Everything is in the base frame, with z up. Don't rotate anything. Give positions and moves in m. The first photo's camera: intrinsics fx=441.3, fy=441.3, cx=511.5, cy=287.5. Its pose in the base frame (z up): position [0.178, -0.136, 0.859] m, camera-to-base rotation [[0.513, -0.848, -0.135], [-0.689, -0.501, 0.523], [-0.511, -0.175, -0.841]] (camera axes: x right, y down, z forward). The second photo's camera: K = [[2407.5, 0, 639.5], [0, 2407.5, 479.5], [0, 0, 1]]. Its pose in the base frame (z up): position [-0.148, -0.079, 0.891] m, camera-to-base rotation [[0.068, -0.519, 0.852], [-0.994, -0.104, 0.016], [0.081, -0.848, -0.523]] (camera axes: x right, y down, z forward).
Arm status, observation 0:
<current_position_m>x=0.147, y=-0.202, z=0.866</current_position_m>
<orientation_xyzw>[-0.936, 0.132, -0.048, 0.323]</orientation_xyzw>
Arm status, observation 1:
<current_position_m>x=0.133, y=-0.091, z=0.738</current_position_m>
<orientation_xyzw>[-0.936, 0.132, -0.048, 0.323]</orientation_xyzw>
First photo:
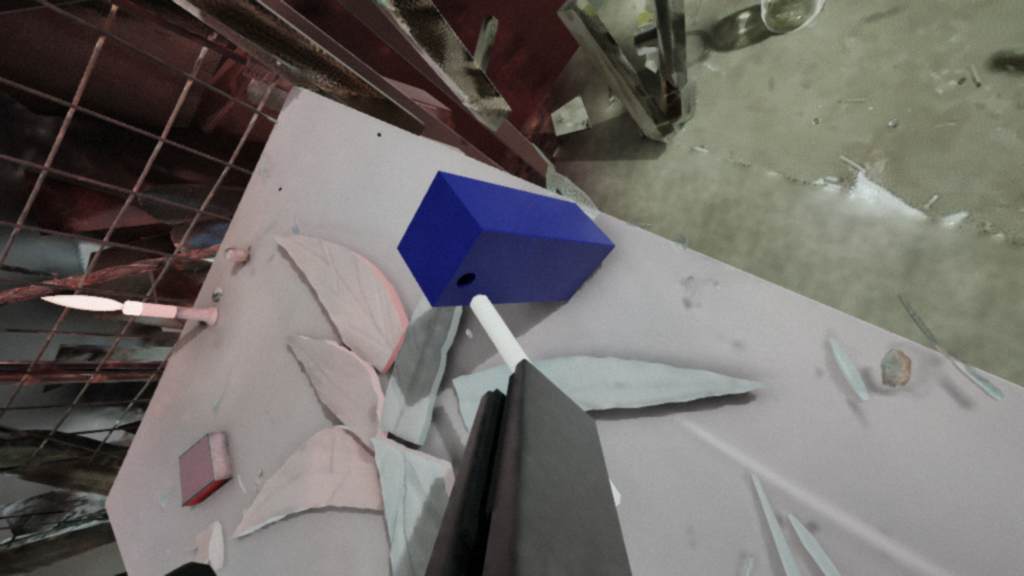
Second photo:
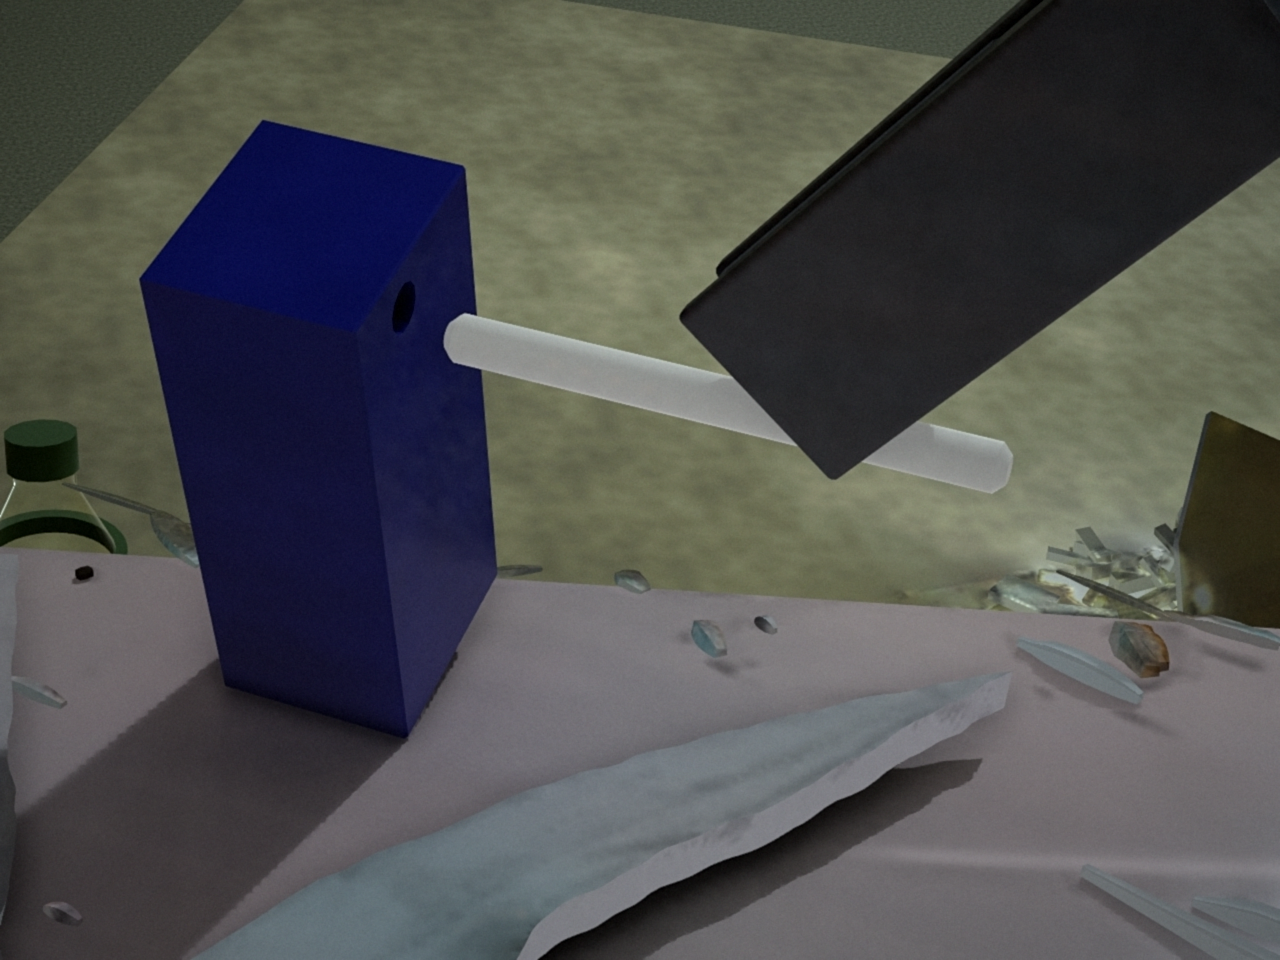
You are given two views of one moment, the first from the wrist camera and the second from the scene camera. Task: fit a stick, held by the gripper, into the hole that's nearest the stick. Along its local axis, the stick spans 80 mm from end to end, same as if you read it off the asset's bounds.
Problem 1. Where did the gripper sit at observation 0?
x=0.147, y=-0.202, z=0.866
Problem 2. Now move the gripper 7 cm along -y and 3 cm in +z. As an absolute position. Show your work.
Now at x=0.133, y=-0.091, z=0.738
Move by x=0.000, y=-0.070, z=0.030
x: 0.133 + 0.000 = 0.133
y: -0.091 - 0.070 = -0.161
z: 0.738 + 0.030 = 0.768
Final answer: x=0.133, y=-0.161, z=0.768
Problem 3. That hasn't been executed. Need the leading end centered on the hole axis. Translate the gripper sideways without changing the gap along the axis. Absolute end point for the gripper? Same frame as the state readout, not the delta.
x=0.134, y=-0.091, z=0.740
